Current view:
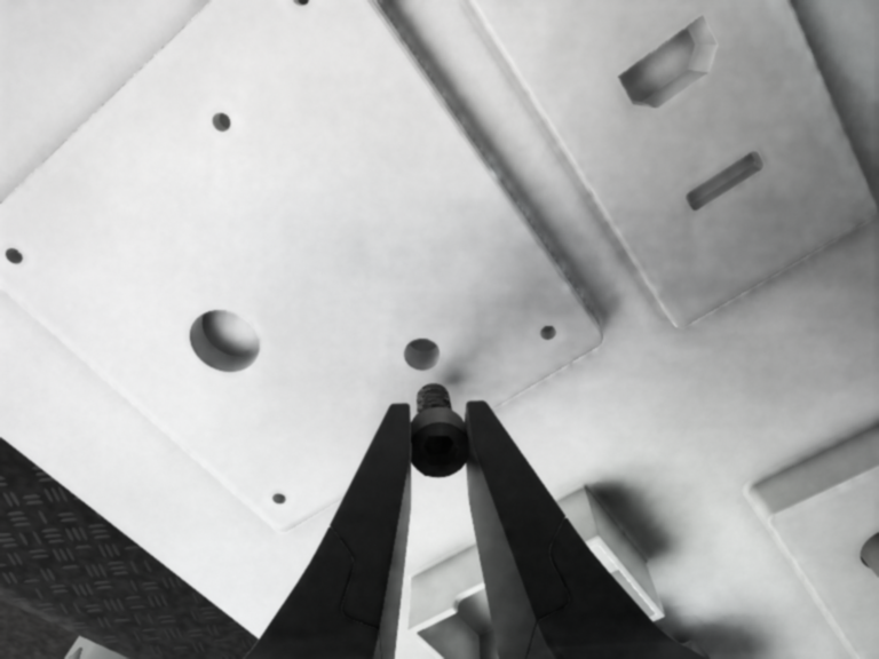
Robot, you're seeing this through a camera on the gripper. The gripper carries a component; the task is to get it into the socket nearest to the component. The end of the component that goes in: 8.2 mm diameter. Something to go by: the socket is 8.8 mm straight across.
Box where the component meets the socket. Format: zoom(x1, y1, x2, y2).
zoom(310, 240, 550, 480)
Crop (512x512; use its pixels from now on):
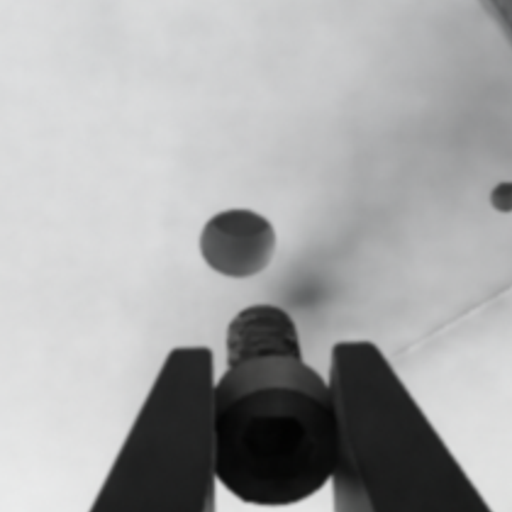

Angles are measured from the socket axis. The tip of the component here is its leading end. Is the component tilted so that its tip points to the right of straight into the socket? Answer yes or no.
no

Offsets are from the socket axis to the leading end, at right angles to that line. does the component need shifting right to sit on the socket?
no

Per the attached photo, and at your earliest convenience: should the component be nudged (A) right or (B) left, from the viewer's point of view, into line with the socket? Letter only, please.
B

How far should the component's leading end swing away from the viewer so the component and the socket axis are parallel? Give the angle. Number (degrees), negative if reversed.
-10

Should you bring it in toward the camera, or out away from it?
In toward the camera

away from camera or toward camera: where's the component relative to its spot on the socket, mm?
away from camera, 9.0 mm
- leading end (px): (261, 335)
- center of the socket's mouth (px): (238, 244)
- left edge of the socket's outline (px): (200, 241)
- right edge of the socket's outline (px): (276, 246)
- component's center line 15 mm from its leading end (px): (267, 389)
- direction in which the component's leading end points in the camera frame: [-0.06, -0.27, 0.96]
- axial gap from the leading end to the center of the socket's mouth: 5.6 mm
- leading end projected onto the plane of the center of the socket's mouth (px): (262, 310)
